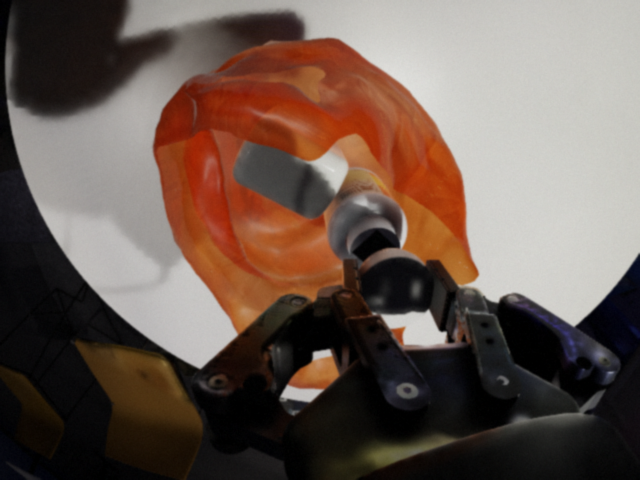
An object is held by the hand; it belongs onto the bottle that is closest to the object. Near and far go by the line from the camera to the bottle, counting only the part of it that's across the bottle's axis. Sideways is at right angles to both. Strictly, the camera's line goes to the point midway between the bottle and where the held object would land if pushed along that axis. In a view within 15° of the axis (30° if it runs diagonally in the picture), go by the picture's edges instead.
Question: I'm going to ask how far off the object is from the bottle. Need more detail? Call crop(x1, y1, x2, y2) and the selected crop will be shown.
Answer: crop(280, 180, 440, 340)
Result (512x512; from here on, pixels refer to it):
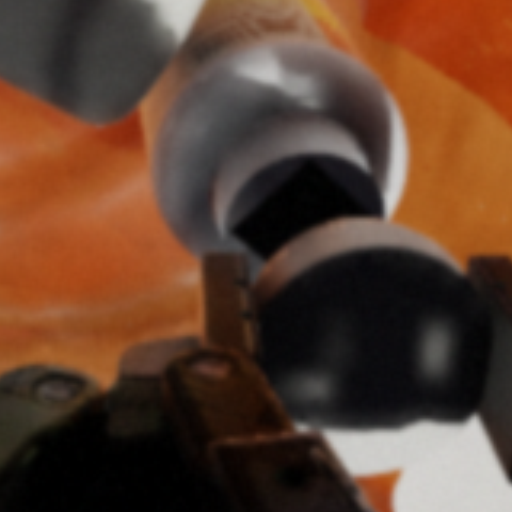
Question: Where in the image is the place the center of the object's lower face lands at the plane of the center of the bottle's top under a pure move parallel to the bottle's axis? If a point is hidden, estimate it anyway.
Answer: [313, 223]
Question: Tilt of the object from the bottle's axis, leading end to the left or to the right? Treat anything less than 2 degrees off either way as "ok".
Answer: ok
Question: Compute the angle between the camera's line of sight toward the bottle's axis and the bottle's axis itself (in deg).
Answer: 33 degrees
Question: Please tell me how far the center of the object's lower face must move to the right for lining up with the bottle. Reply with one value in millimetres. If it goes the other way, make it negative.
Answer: -1.7
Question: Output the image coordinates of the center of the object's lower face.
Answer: [353, 321]
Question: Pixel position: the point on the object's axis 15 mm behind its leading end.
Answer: [369, 362]
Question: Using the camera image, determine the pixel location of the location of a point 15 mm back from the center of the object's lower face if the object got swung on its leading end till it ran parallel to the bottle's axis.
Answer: [376, 378]
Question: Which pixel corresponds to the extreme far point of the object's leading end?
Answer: [387, 408]
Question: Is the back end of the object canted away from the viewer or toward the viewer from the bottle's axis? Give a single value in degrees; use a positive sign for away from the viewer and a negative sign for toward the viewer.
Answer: -12
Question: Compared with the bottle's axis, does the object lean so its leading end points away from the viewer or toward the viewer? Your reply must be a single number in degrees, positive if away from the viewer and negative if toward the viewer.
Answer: 12
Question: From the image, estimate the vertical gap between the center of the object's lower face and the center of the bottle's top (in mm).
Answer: 32.3 mm
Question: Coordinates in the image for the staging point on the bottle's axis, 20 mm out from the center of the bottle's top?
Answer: [328, 285]
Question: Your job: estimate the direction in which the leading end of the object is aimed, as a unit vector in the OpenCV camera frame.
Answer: [0.04, -0.30, 0.95]
